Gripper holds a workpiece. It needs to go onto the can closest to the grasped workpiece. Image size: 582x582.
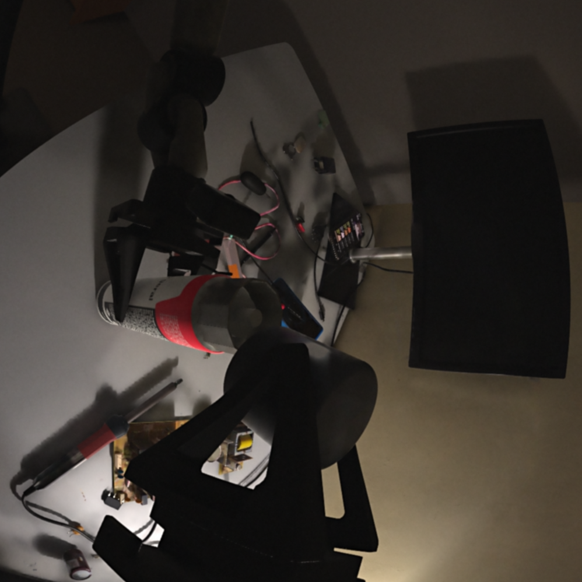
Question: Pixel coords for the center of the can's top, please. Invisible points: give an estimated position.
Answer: [257, 318]
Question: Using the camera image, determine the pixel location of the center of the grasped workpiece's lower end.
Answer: [268, 375]
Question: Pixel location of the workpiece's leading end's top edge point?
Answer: [285, 326]
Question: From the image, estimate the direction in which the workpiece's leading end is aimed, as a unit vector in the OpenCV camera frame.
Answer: [-0.67, -0.21, 0.72]
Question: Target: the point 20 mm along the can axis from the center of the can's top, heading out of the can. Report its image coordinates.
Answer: [284, 320]
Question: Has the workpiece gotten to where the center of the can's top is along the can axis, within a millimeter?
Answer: No
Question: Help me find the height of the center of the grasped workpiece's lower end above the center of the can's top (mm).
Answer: 22 mm
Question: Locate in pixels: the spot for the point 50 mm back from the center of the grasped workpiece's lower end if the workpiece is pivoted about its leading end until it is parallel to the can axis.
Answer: [357, 395]
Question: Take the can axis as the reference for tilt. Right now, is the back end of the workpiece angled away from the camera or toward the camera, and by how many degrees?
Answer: Toward the camera, 7 degrees
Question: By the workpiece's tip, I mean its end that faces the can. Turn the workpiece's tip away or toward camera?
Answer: toward
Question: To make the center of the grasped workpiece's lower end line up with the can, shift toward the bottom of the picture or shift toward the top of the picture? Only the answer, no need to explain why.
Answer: Up
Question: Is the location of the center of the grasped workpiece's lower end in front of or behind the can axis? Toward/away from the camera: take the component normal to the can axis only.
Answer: In front
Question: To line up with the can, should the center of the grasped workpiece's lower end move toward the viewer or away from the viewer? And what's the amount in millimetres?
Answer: Away, 8 mm
